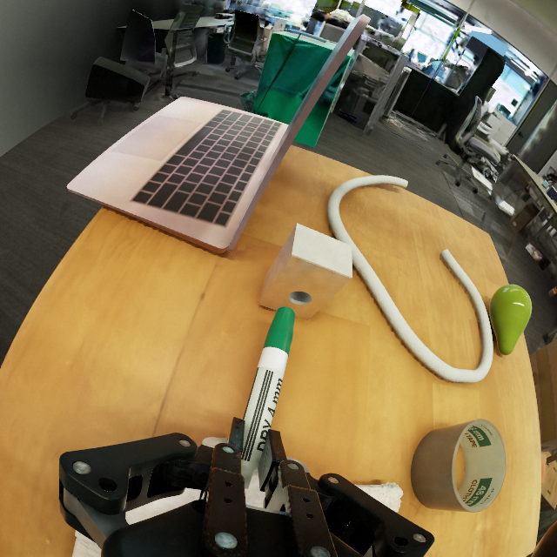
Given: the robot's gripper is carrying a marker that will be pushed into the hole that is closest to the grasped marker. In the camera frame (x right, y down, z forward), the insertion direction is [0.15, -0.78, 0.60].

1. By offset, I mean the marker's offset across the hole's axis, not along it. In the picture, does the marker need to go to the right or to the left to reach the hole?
It needs to go to the right.

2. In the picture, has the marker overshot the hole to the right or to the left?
It has overshot to the left.
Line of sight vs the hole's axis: 56°
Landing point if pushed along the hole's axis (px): (289,291)

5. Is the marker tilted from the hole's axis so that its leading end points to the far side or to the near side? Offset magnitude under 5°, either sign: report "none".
none
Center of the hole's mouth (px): (300,298)
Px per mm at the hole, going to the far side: 0.7

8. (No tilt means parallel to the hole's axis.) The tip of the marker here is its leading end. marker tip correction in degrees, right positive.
-6

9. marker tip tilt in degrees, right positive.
6
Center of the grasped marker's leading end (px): (286,311)

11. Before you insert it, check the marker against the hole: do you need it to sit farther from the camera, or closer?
Farther
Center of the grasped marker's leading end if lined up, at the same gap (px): (297,317)
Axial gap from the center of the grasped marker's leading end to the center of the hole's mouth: 18 mm
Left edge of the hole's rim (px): (288,296)
